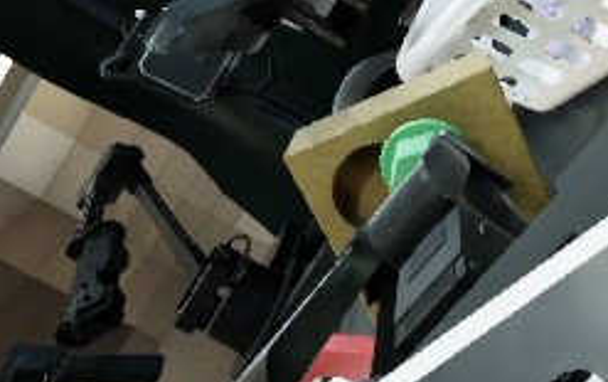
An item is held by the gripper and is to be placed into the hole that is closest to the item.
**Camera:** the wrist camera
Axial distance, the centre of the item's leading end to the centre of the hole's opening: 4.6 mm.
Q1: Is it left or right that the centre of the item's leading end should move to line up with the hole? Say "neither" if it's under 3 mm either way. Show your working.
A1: Leading end at (427, 160), hole at (381, 189)
Gap along the axis ≈ 4.6 mm
Pushed straight in, it lands at (426, 153)
Its miss has a component of 43.1 px right
Scale that way ≈ 2.6 px/mm
Offset = 43.1 / 2.6 = 16.6 mm
Answer: Left

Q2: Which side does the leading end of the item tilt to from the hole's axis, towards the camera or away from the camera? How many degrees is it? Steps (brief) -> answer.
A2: If it were straight, the item would be seen about 30° from end-on
It's seen about 34° from end-on
Its back end leans 34 - 30 = 4° away from the camera, so its leading end points towards the camera
Answer: Towards, 4°

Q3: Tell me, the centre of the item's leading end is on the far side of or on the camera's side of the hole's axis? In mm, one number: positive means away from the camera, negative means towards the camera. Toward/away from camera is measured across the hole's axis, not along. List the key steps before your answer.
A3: Leading end at (427, 160), hole at (381, 189)
Gap along the axis ≈ 4.6 mm
Pushed straight in, it lands at (426, 153)
Its miss has a component of 38.0 px towards the camera
Scale that way ≈ 2.4 px/mm
Offset = 38.0 / 2.4 = 15.8 mm
Answer: -15.8

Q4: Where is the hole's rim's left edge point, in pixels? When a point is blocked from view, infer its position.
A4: (331, 187)

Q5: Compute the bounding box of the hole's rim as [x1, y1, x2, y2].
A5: [331, 143, 431, 235]

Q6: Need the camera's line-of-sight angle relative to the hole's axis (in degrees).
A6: 33°

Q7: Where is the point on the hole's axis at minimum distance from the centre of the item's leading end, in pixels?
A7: (380, 197)
